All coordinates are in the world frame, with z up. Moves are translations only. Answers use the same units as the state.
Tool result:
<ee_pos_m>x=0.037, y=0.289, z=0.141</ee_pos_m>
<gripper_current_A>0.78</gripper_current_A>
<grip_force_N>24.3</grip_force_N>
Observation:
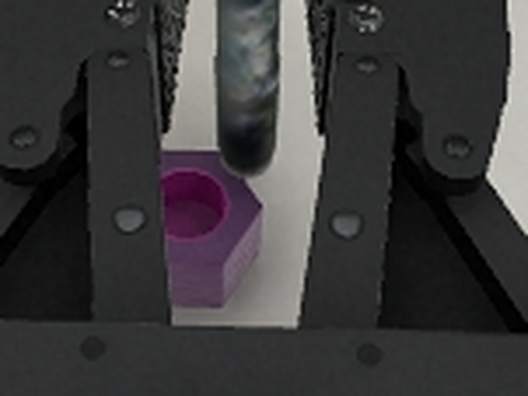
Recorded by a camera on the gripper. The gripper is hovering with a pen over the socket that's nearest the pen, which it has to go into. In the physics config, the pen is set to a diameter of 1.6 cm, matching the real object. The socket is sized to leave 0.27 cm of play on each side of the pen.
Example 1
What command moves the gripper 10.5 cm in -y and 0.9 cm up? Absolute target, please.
x=0.037, y=0.184, z=0.150
